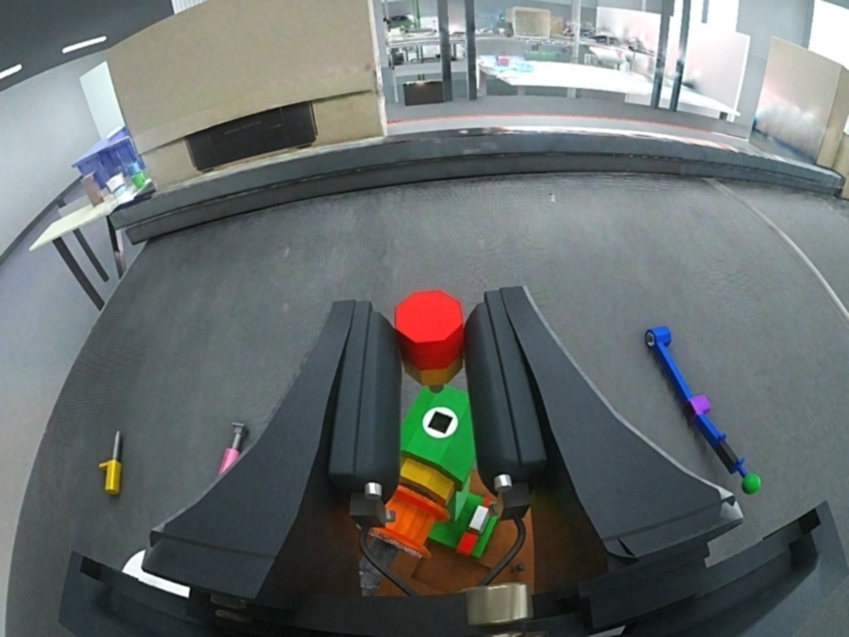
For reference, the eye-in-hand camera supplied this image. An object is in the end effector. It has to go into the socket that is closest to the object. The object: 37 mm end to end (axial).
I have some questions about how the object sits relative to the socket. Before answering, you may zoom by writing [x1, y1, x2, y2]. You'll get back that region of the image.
[380, 310, 540, 470]
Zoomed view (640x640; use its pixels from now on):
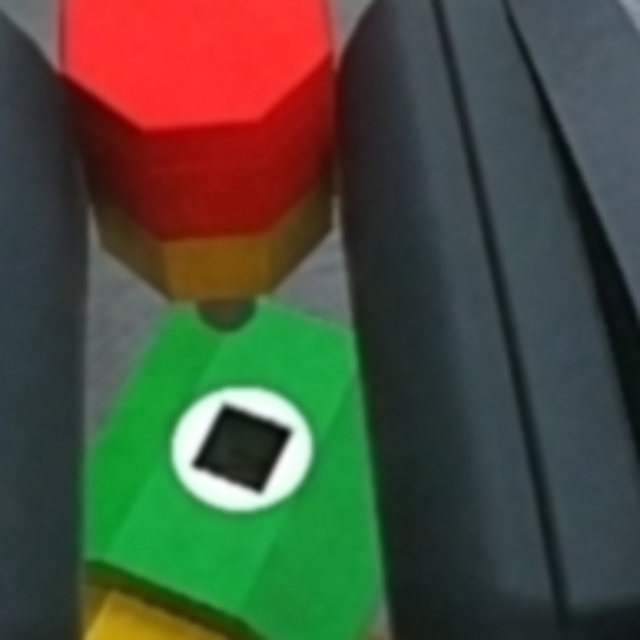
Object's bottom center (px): (227, 314)
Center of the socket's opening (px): (242, 447)
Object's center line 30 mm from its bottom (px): (202, 87)
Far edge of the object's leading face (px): (225, 289)
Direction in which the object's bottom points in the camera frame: [0.08, 0.63, 0.77]
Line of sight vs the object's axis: 28°
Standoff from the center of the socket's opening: 24.9 mm
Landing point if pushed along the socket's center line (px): (239, 455)
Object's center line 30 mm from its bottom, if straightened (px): (206, 63)

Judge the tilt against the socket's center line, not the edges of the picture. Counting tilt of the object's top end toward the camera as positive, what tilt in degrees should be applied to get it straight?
-4°

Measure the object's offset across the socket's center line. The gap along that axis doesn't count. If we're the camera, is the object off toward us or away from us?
toward us
